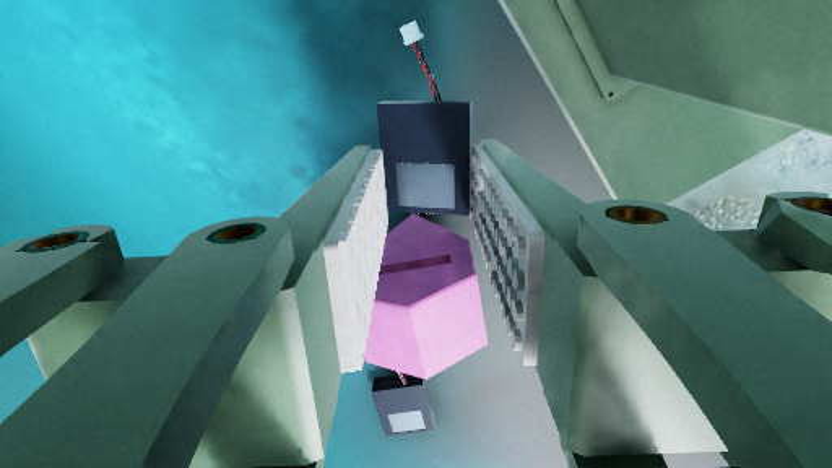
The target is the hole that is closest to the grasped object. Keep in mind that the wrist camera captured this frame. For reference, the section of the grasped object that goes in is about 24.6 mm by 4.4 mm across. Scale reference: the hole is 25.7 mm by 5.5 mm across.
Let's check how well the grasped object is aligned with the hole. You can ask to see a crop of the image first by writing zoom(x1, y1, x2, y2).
zoom(280, 0, 670, 390)
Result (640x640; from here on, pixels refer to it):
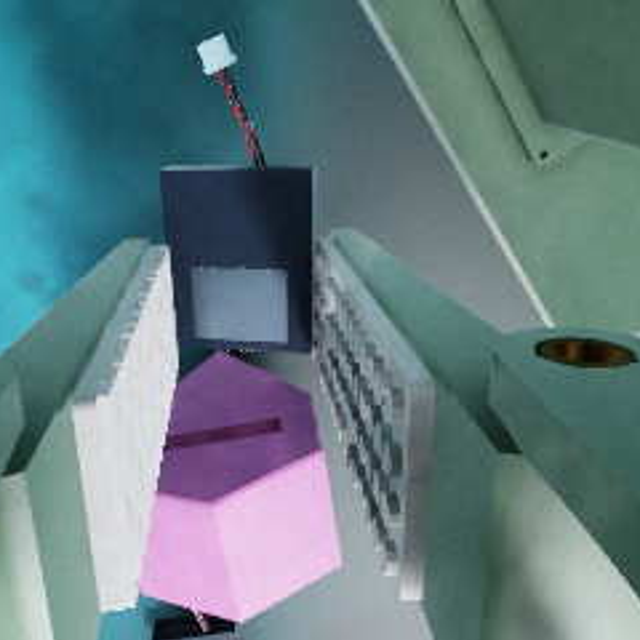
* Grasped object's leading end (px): (244, 345)
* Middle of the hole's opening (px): (214, 435)
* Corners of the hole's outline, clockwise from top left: (151, 439), (280, 417), (282, 431), (147, 454)
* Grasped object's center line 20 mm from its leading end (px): (239, 232)
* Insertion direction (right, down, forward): [0.20, 0.88, 0.42]
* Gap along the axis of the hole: 18.0 mm
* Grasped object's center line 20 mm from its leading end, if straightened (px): (221, 235)
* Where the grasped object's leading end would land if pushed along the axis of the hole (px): (262, 433)
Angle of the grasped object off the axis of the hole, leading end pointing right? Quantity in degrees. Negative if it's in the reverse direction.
-9
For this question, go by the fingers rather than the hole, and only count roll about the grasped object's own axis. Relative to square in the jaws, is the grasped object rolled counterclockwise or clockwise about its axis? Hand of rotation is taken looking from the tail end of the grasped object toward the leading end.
Clockwise
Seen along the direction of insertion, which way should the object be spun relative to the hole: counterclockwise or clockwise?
It should be spun counterclockwise.
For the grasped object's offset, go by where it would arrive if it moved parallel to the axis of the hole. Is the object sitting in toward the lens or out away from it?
in
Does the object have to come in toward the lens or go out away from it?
out
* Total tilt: 9 degrees
